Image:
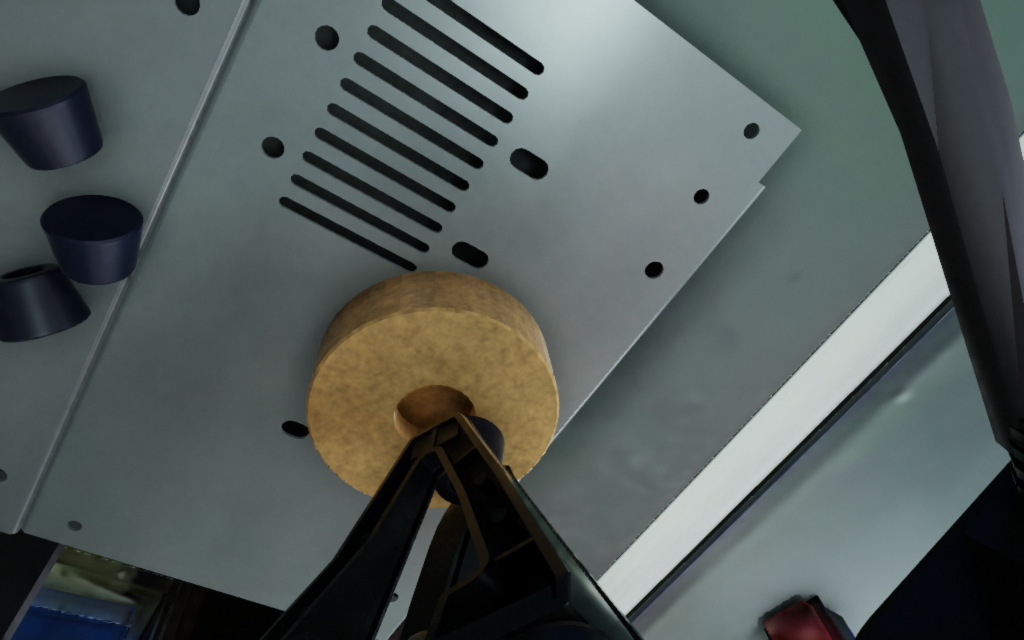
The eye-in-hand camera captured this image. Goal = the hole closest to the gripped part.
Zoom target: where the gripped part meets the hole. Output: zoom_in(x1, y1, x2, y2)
zoom_in(350, 290, 600, 540)
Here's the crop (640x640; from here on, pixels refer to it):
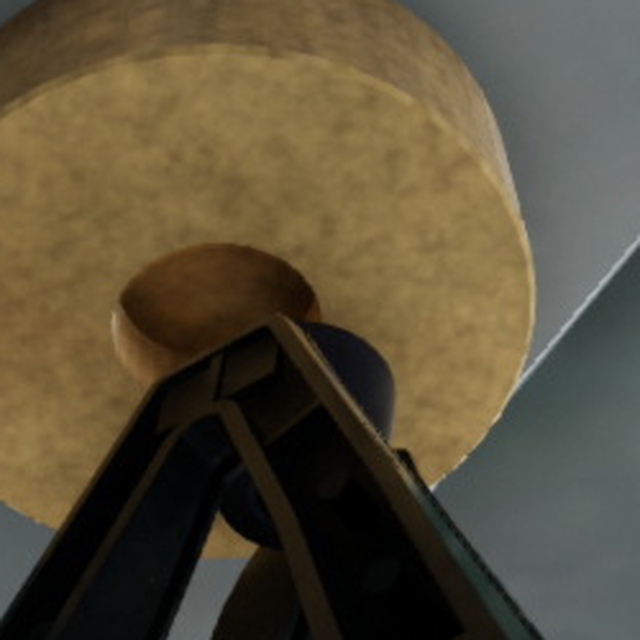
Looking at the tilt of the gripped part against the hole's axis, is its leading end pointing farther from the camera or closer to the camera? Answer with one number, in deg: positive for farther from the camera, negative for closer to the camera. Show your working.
If it were straight, the gripped part would be seen about 40° from end-on
It's seen about 41° from end-on
Its rear end leans 41 - 40 = 1° farther from the camera, so its leading end points closer to the camera
Answer: -1
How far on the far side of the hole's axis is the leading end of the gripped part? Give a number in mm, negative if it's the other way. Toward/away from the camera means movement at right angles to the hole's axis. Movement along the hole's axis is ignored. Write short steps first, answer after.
Leading end at (295, 396), hole at (217, 328)
Gap along the axis ≈ 7.1 mm
Pushed straight in, it lands at (292, 347)
Its miss has a component of 21.6 px farther from the camera
Scale that way ≈ 8.39 px/mm
Offset = 21.6 / 8.39 = 2.6 mm
Answer: 2.6
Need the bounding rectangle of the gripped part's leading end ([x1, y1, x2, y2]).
[194, 317, 396, 470]
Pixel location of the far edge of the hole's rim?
(221, 409)
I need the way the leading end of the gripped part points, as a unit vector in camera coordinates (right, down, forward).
[-0.08, -0.52, 0.85]
